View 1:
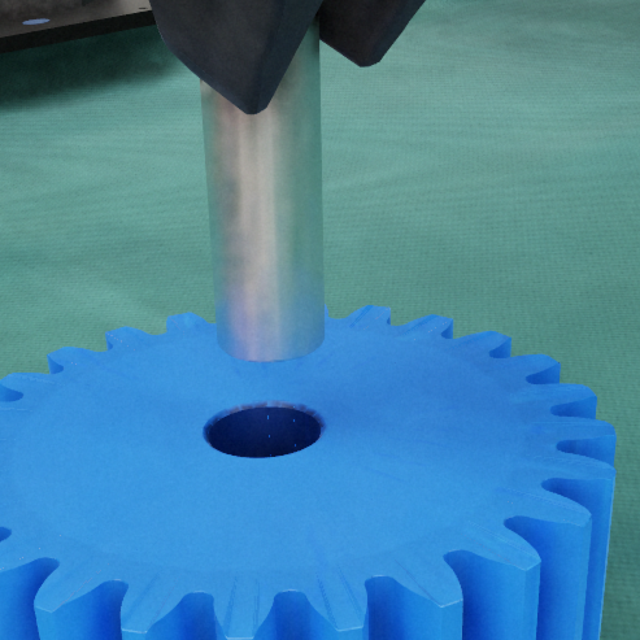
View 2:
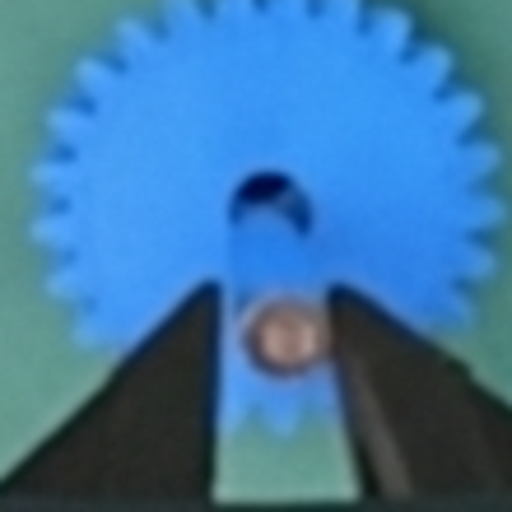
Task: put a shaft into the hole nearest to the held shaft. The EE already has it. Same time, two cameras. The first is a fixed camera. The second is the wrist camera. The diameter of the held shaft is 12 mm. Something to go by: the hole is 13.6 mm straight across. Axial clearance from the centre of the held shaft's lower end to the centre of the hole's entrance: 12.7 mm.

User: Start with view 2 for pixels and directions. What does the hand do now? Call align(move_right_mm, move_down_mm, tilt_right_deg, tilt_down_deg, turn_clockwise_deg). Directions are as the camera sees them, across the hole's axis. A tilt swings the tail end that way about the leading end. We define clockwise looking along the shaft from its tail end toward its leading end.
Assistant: align(1.9, -3.5, 0, -1, 0)
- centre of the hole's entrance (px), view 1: (264, 428)
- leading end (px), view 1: (271, 341)
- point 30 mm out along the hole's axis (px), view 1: (247, 180)
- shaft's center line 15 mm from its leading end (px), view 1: (265, 211)
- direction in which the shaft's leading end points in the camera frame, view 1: [0.06, 0.86, 0.52]
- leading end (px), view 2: (263, 247)
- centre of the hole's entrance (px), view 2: (271, 211)
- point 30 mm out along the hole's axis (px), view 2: (282, 248)
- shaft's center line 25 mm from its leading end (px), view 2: (273, 287)
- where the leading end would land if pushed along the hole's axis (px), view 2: (259, 231)
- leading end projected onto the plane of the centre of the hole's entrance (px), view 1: (277, 441)
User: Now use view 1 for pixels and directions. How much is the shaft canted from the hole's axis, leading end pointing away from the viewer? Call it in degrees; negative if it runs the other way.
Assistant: 1
